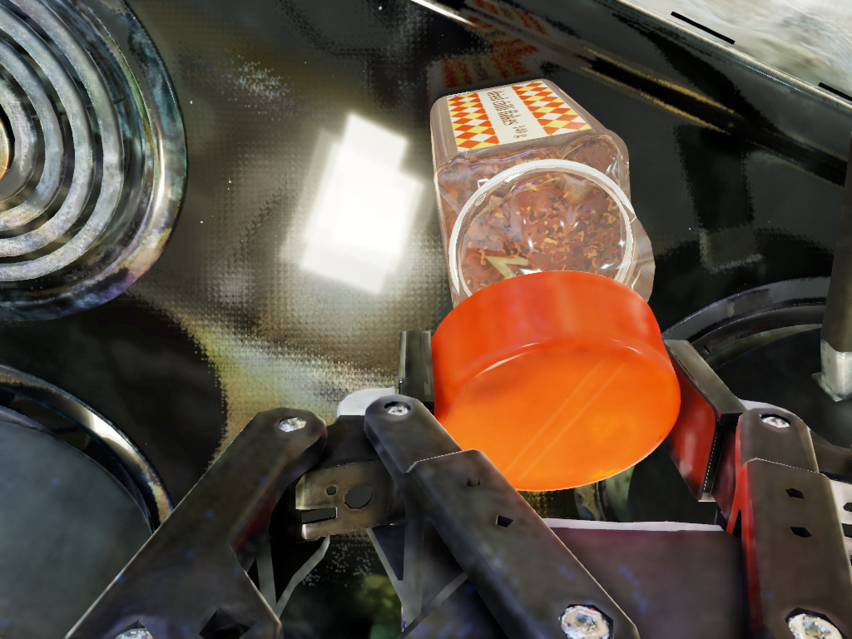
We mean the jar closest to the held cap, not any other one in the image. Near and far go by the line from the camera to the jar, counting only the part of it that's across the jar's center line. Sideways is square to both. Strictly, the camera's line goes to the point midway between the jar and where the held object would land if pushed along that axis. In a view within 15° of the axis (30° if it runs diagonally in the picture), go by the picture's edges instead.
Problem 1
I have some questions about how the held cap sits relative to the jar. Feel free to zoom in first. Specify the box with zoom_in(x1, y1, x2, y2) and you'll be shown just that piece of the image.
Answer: zoom_in(342, 80, 852, 590)
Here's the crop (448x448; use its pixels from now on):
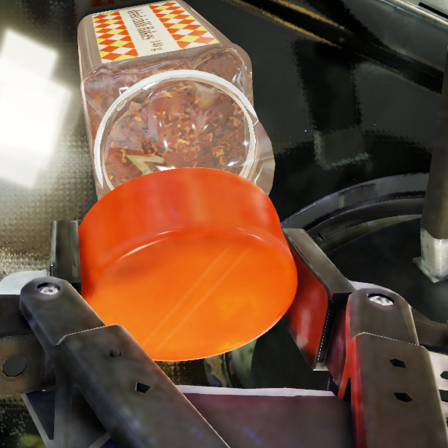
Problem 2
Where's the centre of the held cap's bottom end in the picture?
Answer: (174, 242)
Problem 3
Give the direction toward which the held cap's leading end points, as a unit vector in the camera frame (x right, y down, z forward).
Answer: [-0.03, -0.69, 0.73]
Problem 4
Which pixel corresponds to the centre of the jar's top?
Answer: (188, 179)
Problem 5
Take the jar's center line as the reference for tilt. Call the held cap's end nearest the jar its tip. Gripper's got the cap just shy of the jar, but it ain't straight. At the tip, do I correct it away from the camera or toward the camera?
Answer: Away
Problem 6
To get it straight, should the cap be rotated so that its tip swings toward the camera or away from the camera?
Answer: Away from the camera
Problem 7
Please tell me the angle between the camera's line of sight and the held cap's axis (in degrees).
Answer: 47.8
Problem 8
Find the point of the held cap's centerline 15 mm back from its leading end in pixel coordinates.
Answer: (183, 284)
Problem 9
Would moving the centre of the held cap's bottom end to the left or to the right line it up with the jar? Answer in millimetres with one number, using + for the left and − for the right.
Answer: -10.0
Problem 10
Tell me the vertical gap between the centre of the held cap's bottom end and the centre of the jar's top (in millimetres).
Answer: 15.9
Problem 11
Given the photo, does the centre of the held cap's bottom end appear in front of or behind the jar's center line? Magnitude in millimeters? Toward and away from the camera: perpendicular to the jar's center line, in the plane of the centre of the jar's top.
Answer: 9.4 mm behind
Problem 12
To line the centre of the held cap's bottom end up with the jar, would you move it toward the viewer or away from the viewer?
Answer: toward
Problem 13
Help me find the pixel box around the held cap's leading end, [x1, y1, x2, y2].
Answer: [74, 166, 277, 304]
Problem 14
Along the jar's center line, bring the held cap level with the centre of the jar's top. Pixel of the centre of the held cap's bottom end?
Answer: (166, 216)
